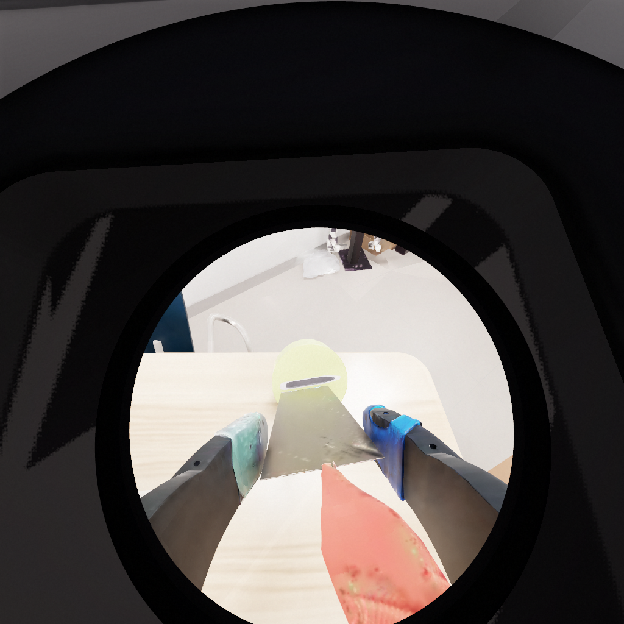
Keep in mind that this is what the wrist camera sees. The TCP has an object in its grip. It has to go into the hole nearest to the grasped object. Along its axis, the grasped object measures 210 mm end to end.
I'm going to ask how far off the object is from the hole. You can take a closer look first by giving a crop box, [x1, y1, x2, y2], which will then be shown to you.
[170, 330, 430, 590]
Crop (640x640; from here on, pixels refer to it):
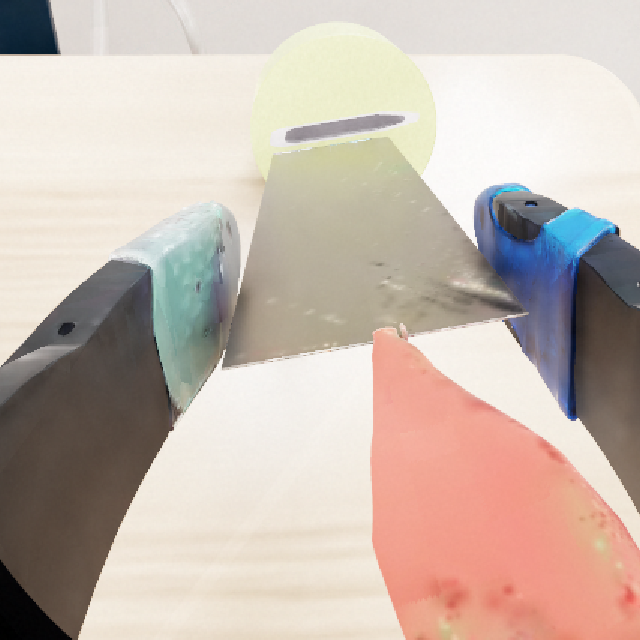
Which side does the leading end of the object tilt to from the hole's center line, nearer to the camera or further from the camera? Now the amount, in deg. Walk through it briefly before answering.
If it were straight, the object would be seen about 18° from end-on
It's seen about 10° from end-on
Its tail end leans 18 - 10 = 8° nearer to the camera, so its leading end points further from the camera
Answer: 8 degrees further
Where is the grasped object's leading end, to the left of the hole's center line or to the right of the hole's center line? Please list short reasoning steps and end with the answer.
Leading end at [330, 145], hole at [345, 127]
Gap along the axis ≈ 19.6 mm
Pushed straight in, it lands at [326, 130]
Its miss has a component of 18.6 px to the left
Scale that way ≈ 2.46 px/mm
Offset = 18.6 / 2.46 = 7.6 mm
Answer: Left
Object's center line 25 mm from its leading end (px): [335, 158]
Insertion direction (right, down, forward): [-0.11, -0.02, 0.99]
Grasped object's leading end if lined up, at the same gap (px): [350, 141]
